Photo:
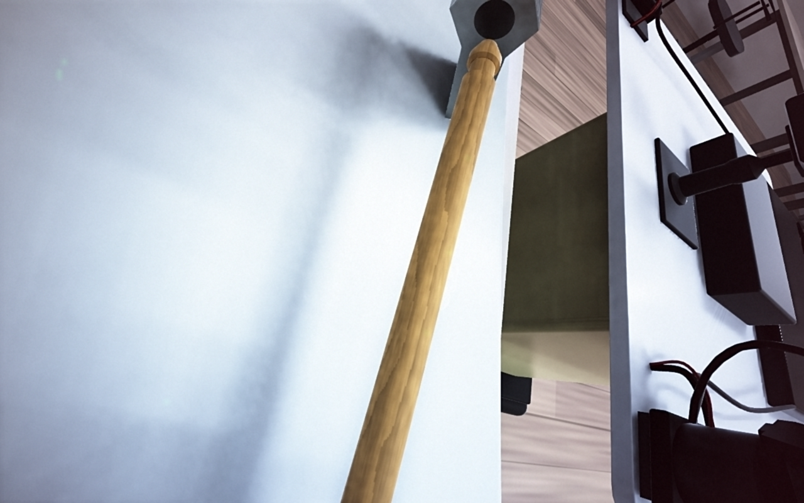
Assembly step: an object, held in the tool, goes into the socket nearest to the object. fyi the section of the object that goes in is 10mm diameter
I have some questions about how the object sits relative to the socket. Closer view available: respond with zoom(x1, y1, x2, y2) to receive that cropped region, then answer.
zoom(390, 0, 580, 190)
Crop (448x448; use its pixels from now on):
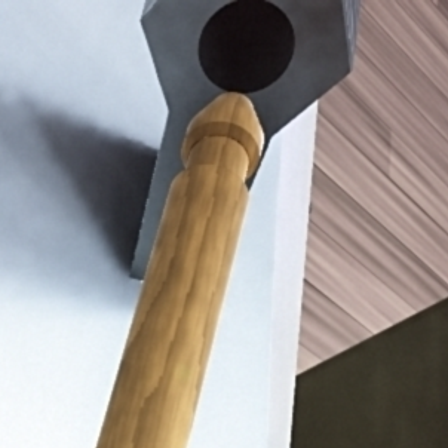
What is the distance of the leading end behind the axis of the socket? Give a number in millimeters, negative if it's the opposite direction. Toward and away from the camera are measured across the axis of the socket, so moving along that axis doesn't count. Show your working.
Leading end at x=231, y=111, socket at x=245, y=48
Gap along the axis ≈ 11.0 mm
Pushed straight in, it lands at x=242, y=56
Its miss has a component of 8.2 px away from the viewer
Scale that way ≈ 7.52 px/mm
Offset = 8.2 / 7.52 = 1.1 mm
Answer: 1.1
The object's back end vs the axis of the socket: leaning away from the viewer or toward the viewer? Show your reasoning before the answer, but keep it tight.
Leading end at x=231, y=111
30 mm back along its center line: x=182, y=295
If it were straight, that would be at x=198, y=284
The difference has a component of 14.7 px away from the viewer
At about 6.29 px/mm, that's 14.7 / 6.29 = 2.3 mm
Its back end leans asin(2.3 / 30) = 4° that way, so its leading end points toward the viewer
Answer: away
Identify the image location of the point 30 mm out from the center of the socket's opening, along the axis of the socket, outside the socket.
x=214, y=208
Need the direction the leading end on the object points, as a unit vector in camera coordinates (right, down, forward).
[0.27, -0.91, 0.30]
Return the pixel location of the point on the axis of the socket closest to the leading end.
x=235, y=103
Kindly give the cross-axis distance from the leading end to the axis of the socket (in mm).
1.1 mm
